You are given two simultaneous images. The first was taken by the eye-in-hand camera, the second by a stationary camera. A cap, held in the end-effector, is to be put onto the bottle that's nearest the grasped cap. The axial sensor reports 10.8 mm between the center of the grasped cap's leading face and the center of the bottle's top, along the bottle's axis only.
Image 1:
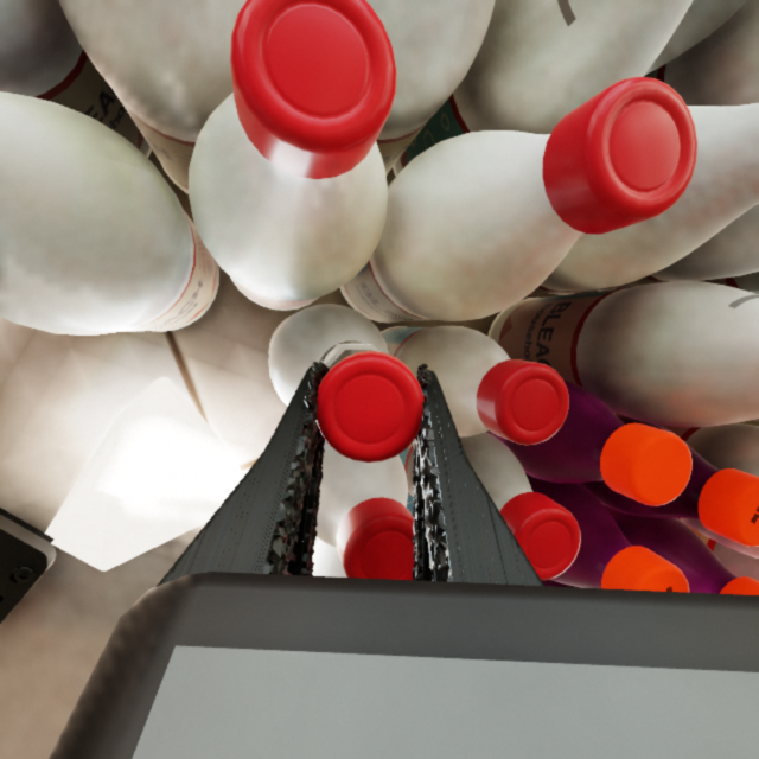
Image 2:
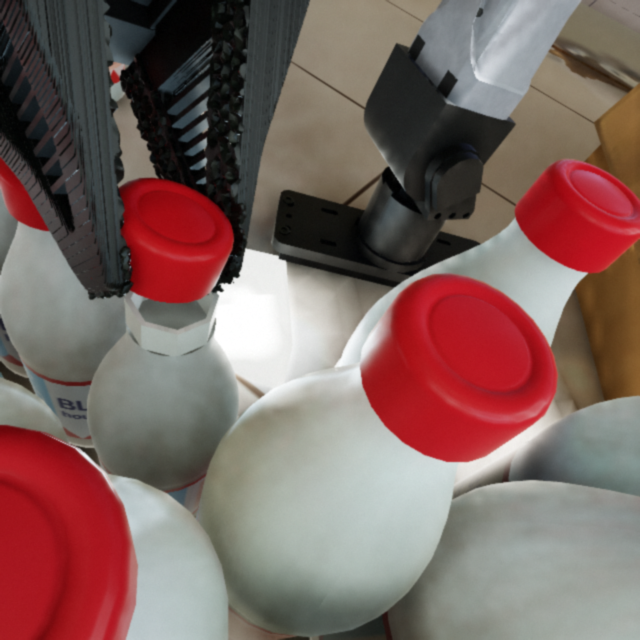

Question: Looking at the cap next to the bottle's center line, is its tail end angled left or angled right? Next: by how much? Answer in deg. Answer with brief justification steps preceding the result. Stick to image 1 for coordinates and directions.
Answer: Leading end at [370, 401]
10 mm back along its center line: [369, 407]
If it were straight, that would be at [379, 408]
The difference has a component of 9.2 px left
At about 3.66 px/mm, that's 9.2 / 3.66 = 2.5 mm
Its tail end leans asin(2.5 / 10) = 14° that way, so its leading end points right
=> Left, 14°

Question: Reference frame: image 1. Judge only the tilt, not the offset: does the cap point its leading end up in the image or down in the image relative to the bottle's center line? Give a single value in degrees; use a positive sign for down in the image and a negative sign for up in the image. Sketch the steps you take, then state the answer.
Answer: Leading end at [370, 401]
10 mm back along its center line: [369, 407]
If it were straight, that would be at [379, 408]
The difference has a component of 1.2 px up in the image
At about 3.71 px/mm, that's 1.2 / 3.71 = 0.3 mm
Its tail end leans asin(0.3 / 10) = 2° that way, so its leading end points down in the image
=> 2

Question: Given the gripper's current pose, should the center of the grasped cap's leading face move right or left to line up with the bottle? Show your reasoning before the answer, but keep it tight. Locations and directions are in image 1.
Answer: Leading end at [370, 401], bottle at [358, 381]
Gap along the axis ≈ 10.8 mm
Pushed straight on, it lands at [363, 396]
Its miss has a component of 4.2 px right
Scale that way ≈ 3.15 px/mm
Offset = 4.2 / 3.15 = 1.3 mm
=> Left

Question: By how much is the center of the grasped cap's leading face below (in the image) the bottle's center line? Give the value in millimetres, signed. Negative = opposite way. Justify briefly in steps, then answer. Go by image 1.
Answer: Leading end at [370, 401], bottle at [358, 381]
Gap along the axis ≈ 10.8 mm
Pushed straight on, it lands at [363, 396]
Its miss has a component of 15.1 px down in the image
Scale that way ≈ 3.18 px/mm
Offset = 15.1 / 3.18 = 4.7 mm
=> 4.7
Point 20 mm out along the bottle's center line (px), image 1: [373, 390]
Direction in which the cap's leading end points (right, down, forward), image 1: [0.00, -0.09, 1.00]
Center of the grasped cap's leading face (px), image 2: [161, 258]
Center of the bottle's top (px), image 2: [173, 297]
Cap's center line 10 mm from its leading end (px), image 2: [172, 229]
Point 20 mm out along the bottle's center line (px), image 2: [177, 244]
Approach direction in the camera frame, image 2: [-0.29, 0.58, 0.76]
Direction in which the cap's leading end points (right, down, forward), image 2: [-0.49, 0.63, 0.61]
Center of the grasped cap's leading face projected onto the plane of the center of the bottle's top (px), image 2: [160, 286]

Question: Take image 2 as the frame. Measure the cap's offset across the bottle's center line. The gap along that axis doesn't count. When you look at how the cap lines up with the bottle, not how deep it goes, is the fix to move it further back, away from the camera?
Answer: No
